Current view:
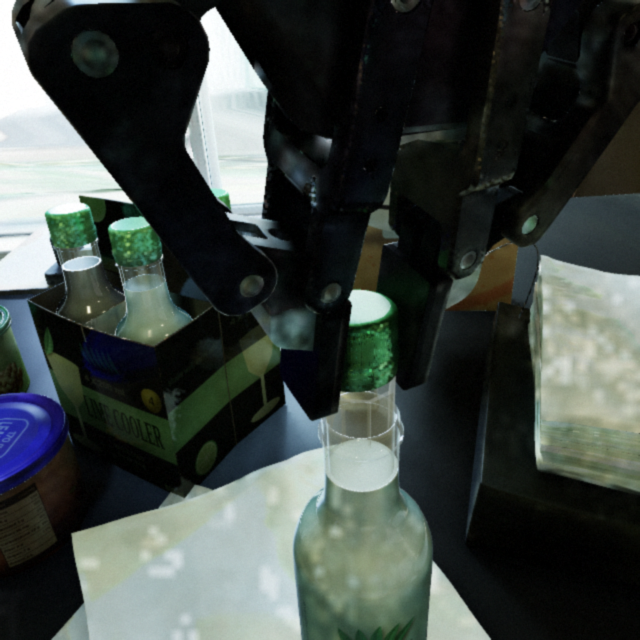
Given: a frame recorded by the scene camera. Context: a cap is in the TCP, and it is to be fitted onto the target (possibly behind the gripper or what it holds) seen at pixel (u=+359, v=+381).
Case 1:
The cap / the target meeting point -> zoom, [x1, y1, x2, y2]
[280, 280, 430, 430]
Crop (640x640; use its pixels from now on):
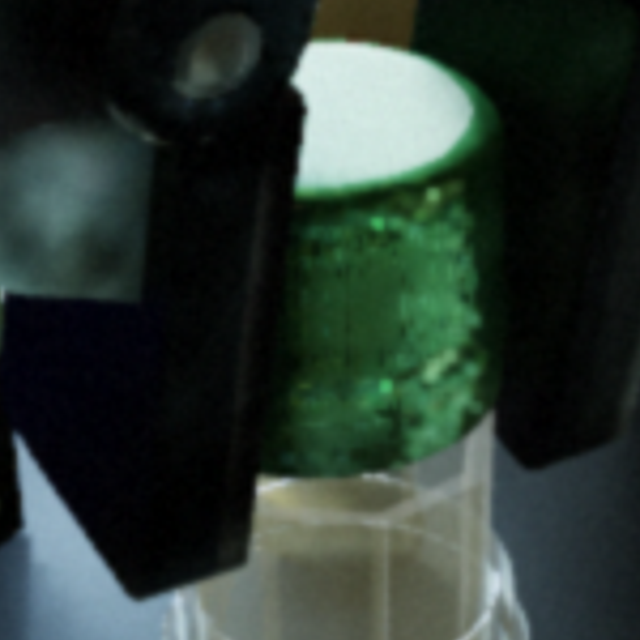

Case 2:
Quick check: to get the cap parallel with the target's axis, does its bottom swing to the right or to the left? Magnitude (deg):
0.2 deg left

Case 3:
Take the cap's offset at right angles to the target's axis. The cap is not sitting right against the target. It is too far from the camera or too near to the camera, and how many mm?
Too far from the camera, by 3.8 mm.

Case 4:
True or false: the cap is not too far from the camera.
False

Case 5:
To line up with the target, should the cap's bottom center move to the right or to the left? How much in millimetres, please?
1.6 mm right

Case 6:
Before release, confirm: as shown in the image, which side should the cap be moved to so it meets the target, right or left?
Right

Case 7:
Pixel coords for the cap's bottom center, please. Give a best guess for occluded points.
(315, 374)

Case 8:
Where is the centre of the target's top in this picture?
(340, 433)

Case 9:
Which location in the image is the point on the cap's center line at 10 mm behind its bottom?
(312, 246)

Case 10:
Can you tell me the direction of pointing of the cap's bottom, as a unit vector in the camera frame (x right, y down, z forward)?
[0.05, 0.89, 0.46]

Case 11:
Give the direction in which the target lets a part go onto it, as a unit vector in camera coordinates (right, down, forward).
[0.04, 0.87, 0.49]

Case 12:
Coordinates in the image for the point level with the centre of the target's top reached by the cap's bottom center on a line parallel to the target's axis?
(315, 401)

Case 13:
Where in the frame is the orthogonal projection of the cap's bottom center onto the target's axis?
(340, 407)
